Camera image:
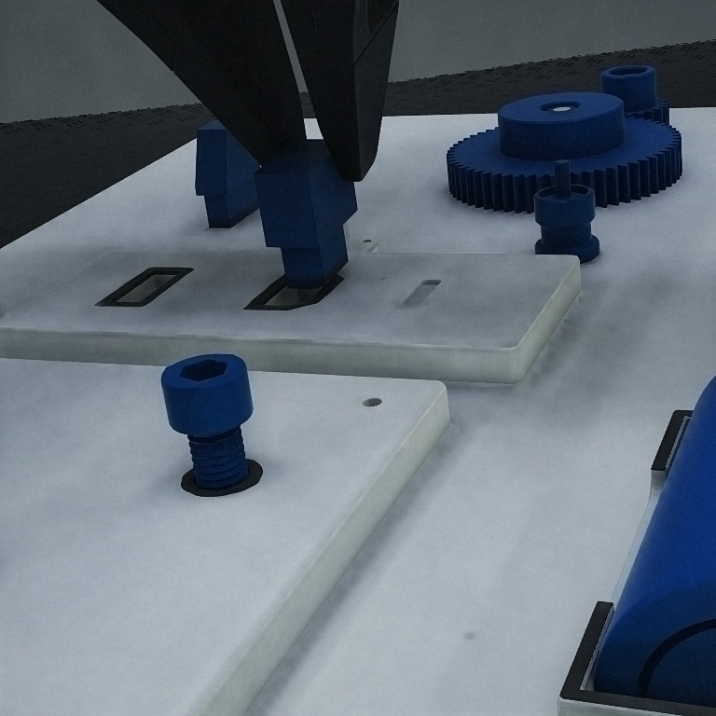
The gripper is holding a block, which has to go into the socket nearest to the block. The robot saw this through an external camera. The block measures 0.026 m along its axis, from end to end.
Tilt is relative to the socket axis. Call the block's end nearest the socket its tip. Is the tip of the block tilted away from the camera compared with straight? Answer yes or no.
yes
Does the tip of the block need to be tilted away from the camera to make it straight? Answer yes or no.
no
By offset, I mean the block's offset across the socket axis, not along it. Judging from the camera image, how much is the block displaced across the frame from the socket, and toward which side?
5 mm toward the right
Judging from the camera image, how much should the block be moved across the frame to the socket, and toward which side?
5 mm toward the left
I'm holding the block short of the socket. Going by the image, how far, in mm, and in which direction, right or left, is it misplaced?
5 mm, right
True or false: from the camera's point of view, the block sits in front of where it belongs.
False
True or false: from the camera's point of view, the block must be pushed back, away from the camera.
False
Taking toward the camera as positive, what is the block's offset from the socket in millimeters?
-3 mm
